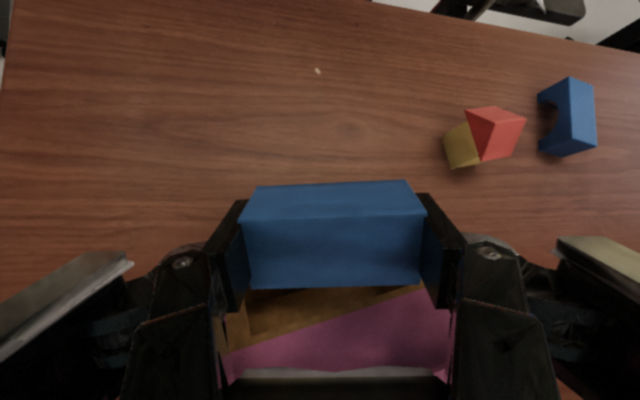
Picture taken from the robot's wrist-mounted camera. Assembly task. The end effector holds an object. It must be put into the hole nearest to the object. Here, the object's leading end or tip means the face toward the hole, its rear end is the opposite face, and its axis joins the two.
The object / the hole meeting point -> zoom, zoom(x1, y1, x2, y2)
zoom(140, 70, 470, 400)
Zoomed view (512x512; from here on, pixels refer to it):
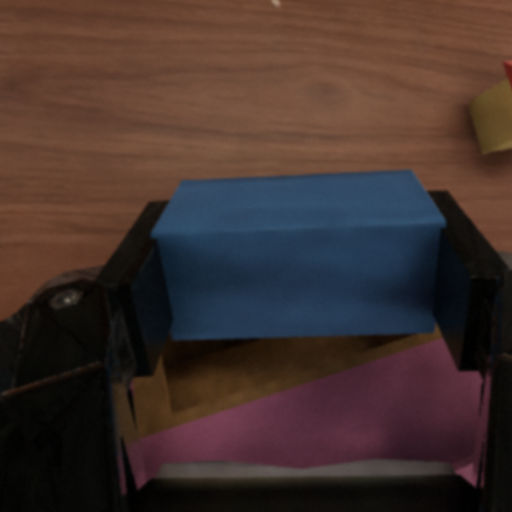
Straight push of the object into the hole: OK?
Not yet. Roll the object 22° counterclockwise, as seen from its rear end. Move the object 5.3 mm left and 2.3 mm away from the camera. Then slide it straight in.
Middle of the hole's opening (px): (281, 327)
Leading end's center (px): (300, 299)
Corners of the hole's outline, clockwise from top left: (153, 321), (356, 268), (420, 333), (169, 414)
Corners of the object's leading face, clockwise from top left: (195, 271), (406, 263), (435, 334), (170, 342)
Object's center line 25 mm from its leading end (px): (296, 210)
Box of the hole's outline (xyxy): [153, 268, 420, 414]
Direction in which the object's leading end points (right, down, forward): [0.06, 0.90, 0.42]
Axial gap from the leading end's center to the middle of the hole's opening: 10.6 mm
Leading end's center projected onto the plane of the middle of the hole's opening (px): (301, 331)
